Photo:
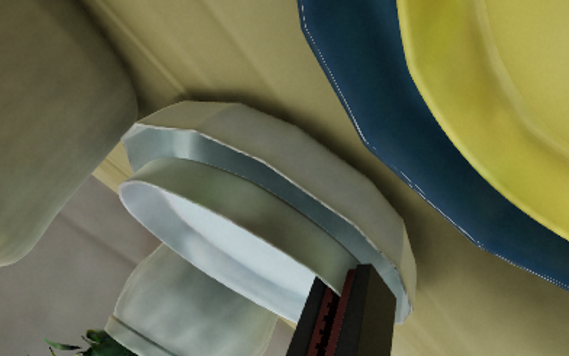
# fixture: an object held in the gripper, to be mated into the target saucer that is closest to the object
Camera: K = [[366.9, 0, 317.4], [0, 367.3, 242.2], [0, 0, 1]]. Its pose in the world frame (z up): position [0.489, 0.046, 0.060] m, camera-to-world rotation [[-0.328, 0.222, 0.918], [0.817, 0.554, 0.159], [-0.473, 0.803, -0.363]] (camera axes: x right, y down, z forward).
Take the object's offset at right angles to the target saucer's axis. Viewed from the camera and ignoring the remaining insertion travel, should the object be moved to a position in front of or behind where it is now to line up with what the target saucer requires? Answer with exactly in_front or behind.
behind
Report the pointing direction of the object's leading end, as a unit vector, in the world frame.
[-0.01, -0.02, -1.00]
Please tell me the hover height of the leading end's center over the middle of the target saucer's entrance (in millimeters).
1.6 mm
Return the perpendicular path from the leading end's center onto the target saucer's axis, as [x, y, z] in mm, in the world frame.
[11.9, 1.1, 0.0]
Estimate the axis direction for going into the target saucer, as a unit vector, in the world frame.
[0.00, 0.00, -1.00]
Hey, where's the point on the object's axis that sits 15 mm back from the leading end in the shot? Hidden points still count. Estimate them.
[246, 272]
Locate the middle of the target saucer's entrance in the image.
[263, 246]
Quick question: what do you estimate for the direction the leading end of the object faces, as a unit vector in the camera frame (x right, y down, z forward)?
[0.46, -0.81, 0.35]
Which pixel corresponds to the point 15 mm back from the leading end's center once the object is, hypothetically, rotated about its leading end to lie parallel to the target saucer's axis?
[245, 271]
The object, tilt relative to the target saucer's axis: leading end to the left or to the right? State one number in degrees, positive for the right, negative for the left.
-1.1
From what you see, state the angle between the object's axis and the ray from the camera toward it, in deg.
73.4°
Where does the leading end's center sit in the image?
[265, 241]
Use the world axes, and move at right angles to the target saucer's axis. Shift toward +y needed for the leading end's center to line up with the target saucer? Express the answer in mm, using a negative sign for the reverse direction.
1.1
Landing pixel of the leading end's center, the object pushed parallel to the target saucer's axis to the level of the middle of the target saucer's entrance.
[267, 238]
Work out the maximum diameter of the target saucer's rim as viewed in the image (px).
329 px
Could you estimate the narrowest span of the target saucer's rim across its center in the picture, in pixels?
98 px
